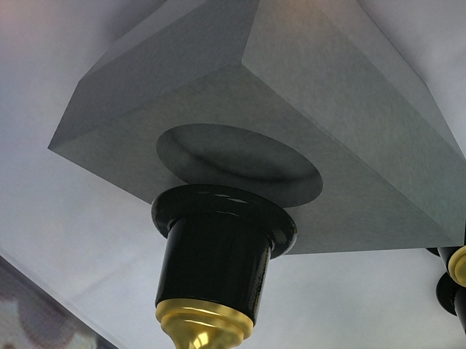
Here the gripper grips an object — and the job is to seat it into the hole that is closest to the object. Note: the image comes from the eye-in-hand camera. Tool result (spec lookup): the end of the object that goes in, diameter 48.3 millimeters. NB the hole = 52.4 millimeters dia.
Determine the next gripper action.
Tilt the object's back end 3.9 degrees left and 8.2 degrees away from the camera, pivoting on its leading end. Move the object 16.6 mm toward the camera. Then slide it straight in.
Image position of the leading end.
(223, 223)
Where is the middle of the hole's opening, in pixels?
(237, 171)
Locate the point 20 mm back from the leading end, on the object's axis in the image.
(212, 280)
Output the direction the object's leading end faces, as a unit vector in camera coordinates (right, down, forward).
[0.17, -0.83, 0.54]
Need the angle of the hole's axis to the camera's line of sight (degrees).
65.0 degrees
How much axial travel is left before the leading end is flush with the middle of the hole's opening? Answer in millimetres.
12.0 mm
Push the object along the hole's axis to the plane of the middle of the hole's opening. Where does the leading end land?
(232, 191)
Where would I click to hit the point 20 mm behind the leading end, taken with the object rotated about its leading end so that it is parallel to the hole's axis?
(207, 282)
